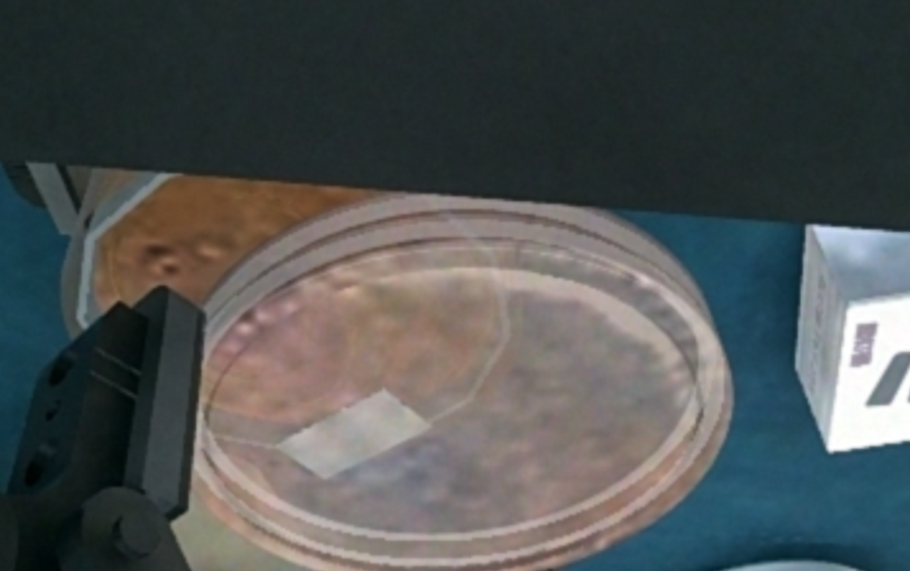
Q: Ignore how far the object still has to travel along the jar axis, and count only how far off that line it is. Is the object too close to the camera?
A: Yes.
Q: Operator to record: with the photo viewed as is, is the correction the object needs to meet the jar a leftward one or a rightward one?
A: Leftward
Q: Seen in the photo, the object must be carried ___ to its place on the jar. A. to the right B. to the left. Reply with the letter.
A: B
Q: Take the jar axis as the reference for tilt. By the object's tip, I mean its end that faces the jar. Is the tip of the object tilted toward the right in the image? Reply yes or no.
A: no
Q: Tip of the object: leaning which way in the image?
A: Left
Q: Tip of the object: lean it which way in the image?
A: Right
